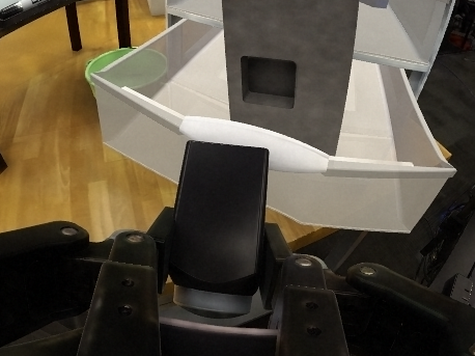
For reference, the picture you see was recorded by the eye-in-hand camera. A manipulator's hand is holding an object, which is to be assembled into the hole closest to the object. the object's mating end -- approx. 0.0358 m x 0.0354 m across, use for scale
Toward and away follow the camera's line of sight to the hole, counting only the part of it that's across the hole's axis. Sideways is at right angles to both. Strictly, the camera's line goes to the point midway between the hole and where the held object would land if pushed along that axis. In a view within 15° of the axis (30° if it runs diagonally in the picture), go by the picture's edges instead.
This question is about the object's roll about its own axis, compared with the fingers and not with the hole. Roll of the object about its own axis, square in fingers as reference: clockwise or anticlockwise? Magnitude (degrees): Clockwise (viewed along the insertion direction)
8° anticlockwise
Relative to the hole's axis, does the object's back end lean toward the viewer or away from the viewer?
Away
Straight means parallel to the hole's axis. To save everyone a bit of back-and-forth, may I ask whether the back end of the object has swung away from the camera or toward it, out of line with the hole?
Away
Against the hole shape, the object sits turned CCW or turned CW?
CW
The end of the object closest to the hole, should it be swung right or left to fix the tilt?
It should be swung right.
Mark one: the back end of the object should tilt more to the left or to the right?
left
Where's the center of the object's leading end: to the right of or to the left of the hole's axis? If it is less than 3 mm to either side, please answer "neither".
neither
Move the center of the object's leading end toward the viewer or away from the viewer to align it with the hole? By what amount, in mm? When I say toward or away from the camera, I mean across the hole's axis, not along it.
0 mm
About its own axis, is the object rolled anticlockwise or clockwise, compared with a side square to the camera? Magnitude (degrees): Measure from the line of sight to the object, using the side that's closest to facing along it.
6° anticlockwise
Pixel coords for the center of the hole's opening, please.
(267,83)
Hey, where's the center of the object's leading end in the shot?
(229,160)
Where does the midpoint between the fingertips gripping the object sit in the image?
(217,236)
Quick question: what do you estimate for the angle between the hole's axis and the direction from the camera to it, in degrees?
32
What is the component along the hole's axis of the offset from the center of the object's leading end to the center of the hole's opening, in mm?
74
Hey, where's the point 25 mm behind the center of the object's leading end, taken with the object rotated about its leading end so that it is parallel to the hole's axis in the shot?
(208,200)
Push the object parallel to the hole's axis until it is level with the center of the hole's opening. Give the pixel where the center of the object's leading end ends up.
(267,83)
